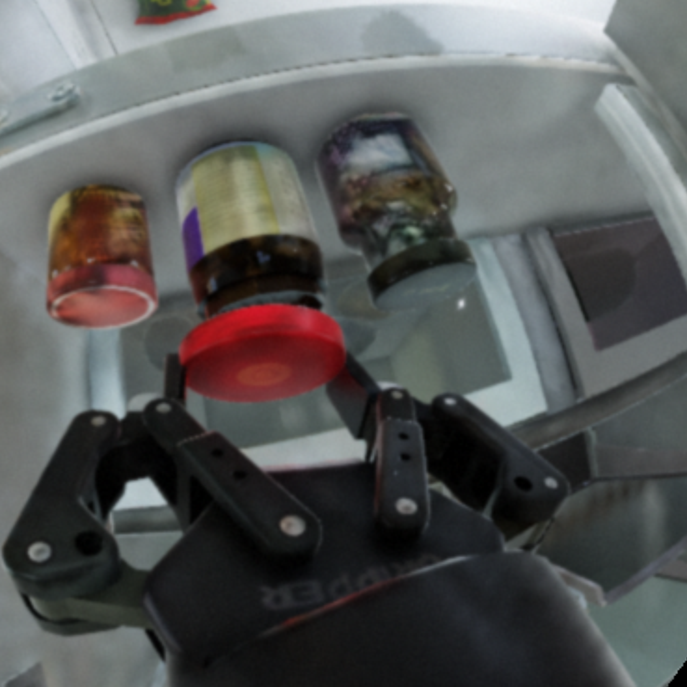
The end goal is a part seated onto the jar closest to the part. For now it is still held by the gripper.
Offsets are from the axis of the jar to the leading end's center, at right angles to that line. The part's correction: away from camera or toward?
Away from the camera.
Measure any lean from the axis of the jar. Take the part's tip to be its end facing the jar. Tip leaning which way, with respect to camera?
Away from the camera.
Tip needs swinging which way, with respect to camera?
Toward the camera.
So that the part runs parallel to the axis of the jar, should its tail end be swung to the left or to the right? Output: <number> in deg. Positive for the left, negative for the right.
-3.5
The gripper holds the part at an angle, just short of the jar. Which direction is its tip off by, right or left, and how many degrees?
Right, 3.5 degrees
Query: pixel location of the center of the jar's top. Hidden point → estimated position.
(265, 317)
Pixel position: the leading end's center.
(261, 349)
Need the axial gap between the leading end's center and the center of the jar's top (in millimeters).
23.4 mm
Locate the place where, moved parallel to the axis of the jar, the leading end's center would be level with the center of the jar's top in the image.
(250, 294)
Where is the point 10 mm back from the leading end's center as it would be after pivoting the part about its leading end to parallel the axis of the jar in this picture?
(265, 373)
